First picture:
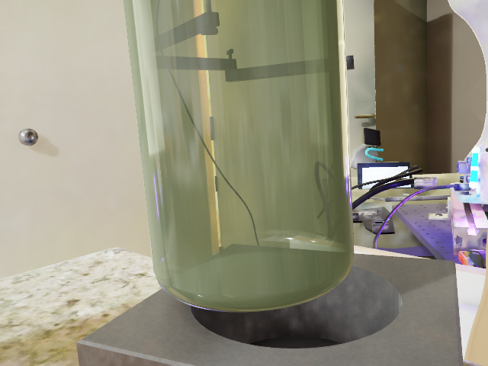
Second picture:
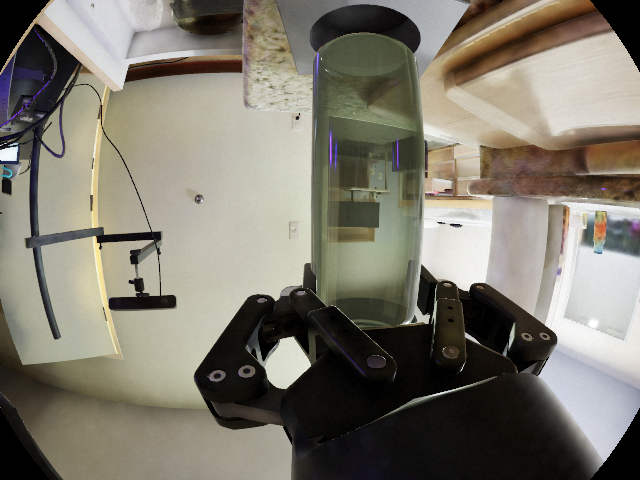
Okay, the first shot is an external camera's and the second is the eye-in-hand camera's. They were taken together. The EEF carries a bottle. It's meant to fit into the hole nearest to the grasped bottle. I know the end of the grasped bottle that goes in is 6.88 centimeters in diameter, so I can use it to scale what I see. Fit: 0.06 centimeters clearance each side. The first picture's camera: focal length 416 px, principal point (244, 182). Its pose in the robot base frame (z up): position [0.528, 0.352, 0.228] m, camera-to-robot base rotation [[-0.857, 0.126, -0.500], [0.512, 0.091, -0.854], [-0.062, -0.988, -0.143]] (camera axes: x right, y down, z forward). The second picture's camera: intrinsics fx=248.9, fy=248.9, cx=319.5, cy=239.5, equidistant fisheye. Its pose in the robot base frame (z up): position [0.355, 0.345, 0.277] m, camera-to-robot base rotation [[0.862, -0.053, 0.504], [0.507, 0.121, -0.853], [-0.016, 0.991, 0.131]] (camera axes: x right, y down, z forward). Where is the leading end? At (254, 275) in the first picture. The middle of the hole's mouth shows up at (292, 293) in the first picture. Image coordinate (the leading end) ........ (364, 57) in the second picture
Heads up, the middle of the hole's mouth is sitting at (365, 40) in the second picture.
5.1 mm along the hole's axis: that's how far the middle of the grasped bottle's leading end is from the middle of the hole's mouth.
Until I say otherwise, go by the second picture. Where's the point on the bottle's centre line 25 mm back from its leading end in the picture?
(366, 88)
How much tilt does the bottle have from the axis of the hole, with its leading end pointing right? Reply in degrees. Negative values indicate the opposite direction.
-0.2
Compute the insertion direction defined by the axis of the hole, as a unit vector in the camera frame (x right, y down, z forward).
[0.02, -0.99, -0.13]
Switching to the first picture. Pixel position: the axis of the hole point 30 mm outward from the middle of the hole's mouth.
(288, 207)
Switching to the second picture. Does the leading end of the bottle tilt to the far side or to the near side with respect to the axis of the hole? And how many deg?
near side, 0.9°
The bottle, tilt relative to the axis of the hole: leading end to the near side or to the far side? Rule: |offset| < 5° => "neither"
neither
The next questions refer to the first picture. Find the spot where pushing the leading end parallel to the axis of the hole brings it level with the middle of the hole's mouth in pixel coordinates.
(255, 289)
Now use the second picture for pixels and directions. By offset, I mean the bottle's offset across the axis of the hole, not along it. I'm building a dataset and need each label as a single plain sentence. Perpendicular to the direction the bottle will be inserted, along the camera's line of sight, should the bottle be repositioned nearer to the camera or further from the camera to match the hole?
It should be repositioned nearer to the camera.
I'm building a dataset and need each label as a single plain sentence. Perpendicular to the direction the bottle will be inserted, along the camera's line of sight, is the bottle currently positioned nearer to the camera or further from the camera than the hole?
It is positioned further from the camera.
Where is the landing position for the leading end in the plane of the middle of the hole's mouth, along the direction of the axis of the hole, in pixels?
(364, 52)
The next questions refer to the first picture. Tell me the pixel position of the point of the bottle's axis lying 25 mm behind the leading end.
(249, 206)
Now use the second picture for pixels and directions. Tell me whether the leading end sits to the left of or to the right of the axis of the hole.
left
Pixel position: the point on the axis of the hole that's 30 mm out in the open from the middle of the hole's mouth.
(367, 78)
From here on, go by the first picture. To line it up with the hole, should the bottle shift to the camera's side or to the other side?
the camera's side
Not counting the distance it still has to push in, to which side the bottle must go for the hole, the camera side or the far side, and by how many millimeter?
To the camera side, 4 mm.
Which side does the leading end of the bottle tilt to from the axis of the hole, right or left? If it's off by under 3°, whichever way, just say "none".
none
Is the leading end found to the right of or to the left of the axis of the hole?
left
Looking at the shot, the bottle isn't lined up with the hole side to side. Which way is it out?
Left
